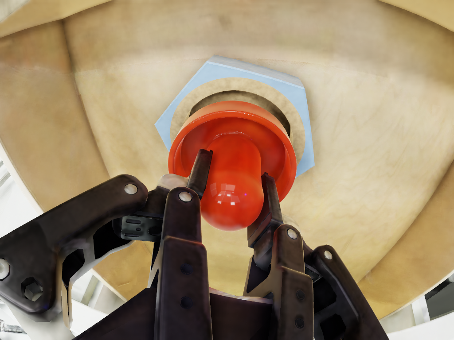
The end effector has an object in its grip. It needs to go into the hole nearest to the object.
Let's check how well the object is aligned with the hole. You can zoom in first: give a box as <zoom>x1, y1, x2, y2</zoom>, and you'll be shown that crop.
<zoom>90, 0, 340, 250</zoom>
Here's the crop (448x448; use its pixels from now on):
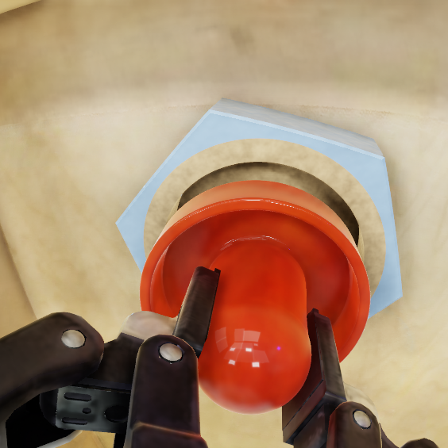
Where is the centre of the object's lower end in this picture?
(255, 280)
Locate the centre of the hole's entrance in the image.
(261, 259)
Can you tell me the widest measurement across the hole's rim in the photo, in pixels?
202
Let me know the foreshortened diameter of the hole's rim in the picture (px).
170
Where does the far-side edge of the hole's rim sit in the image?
(248, 332)
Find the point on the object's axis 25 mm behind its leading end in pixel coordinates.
(253, 321)
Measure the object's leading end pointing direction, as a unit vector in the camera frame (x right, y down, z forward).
[0.06, -0.55, 0.83]
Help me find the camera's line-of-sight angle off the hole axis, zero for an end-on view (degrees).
33
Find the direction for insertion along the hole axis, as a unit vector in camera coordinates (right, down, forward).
[0.13, -0.62, 0.77]
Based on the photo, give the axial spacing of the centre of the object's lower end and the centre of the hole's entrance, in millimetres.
9.6
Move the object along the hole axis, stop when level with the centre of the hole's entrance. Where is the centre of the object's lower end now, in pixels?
(258, 265)
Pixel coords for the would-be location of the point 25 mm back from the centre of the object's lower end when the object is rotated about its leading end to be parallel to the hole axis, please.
(247, 327)
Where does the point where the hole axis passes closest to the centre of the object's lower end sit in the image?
(259, 273)
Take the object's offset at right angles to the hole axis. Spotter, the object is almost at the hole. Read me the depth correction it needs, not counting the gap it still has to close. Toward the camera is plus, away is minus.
+3.2 mm
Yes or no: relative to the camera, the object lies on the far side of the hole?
Yes
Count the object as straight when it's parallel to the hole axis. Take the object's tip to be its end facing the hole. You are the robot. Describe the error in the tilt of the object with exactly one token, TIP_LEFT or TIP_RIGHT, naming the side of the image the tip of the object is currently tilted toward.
TIP_LEFT
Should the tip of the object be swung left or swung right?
It should be swung right.
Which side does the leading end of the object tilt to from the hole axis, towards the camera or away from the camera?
away
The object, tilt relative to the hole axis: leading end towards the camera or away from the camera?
away
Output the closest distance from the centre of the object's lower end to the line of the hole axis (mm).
3.3
